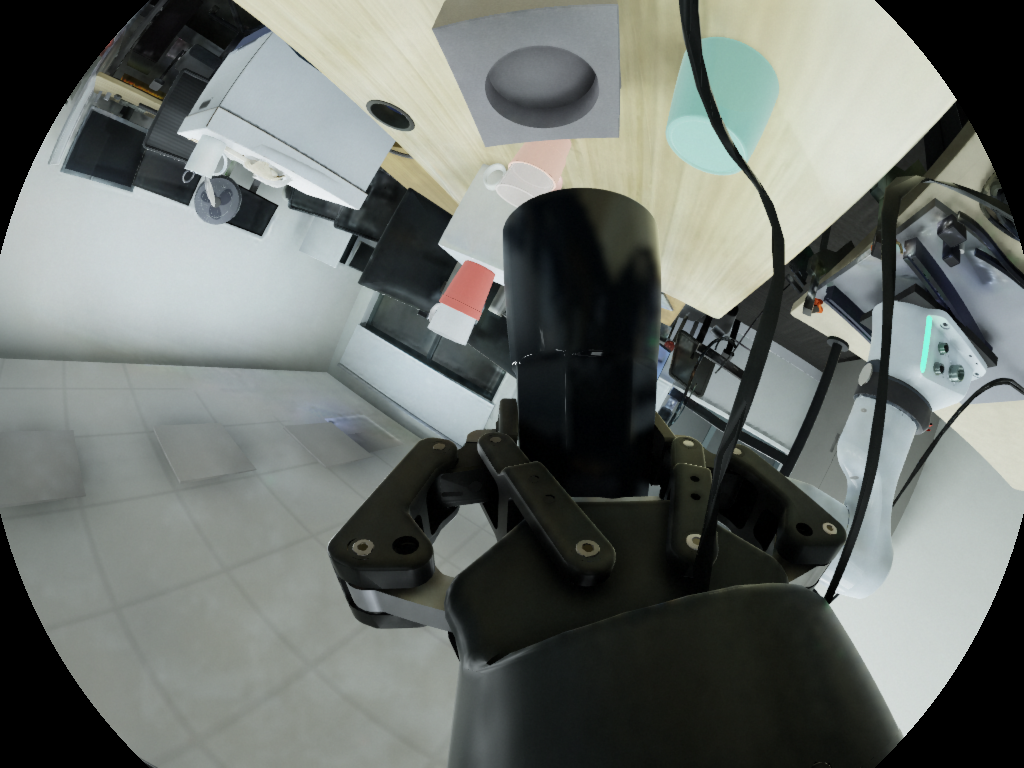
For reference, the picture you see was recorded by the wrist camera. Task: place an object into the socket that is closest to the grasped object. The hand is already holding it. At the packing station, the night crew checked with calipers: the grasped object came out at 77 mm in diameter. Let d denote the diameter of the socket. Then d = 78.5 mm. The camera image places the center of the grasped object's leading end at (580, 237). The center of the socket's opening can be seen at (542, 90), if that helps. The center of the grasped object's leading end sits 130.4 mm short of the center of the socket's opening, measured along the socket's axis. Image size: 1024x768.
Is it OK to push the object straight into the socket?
Not yet. Swing the object's rear end 3 degrees to the far side, pivoting on its leading end. Shift the object 19.6 mm left and 6.0 mm to the far side. Then slide it straight in.
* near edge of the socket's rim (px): (537, 45)
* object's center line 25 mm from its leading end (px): (582, 281)
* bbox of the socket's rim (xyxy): [485, 45, 599, 128]
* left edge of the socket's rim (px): (485, 94)
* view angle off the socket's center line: 37 degrees
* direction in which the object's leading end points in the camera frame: [0.04, -0.98, 0.18]
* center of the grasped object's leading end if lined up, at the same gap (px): (541, 242)
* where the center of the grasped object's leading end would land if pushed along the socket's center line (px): (570, 83)
